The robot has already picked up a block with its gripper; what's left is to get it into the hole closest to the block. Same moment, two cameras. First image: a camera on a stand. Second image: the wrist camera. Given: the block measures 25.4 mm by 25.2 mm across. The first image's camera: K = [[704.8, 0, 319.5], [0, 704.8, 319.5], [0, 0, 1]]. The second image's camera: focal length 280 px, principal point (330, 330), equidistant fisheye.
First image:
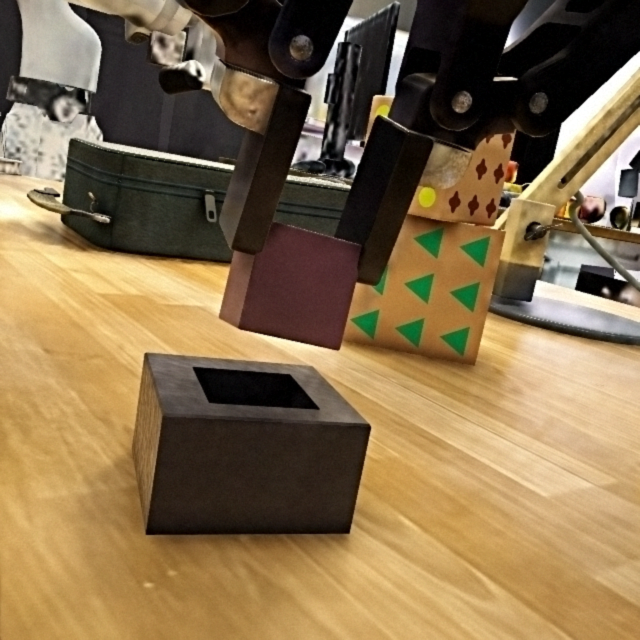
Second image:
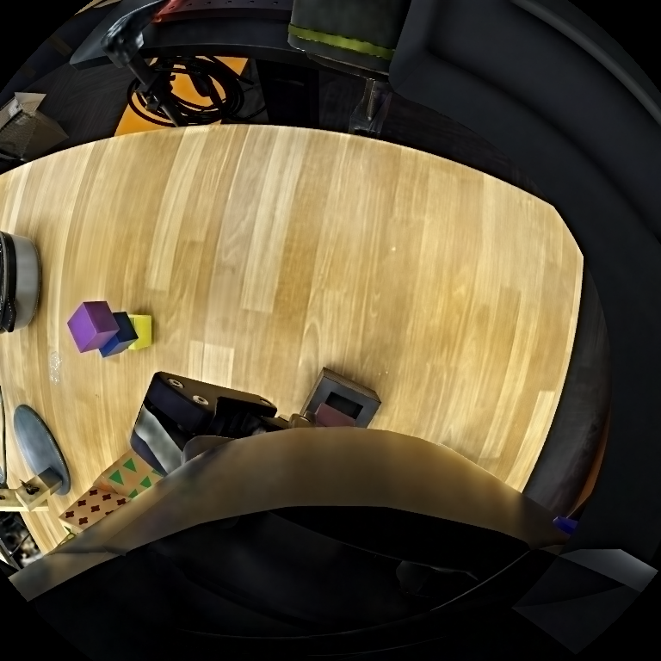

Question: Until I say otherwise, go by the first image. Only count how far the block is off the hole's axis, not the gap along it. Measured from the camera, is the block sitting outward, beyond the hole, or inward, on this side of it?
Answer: Outward

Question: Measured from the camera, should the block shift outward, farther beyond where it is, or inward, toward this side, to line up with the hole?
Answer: Inward

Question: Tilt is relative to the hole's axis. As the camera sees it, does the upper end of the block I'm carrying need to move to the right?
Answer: No

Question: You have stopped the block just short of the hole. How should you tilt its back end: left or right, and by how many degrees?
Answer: Left, 4°

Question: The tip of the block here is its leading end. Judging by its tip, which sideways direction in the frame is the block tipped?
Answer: Left

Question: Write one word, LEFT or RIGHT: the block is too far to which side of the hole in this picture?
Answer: RIGHT

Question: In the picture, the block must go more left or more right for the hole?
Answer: More left

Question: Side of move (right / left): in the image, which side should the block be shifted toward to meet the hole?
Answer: Left

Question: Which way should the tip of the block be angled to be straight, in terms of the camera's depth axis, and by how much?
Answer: Away from the camera, 10°

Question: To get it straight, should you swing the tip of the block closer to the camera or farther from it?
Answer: farther

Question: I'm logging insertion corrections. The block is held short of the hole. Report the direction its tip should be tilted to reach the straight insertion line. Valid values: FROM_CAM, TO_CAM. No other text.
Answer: FROM_CAM
